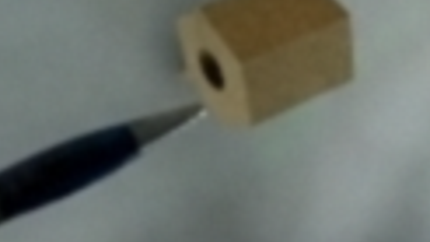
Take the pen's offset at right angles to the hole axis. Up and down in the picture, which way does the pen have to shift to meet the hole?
Up
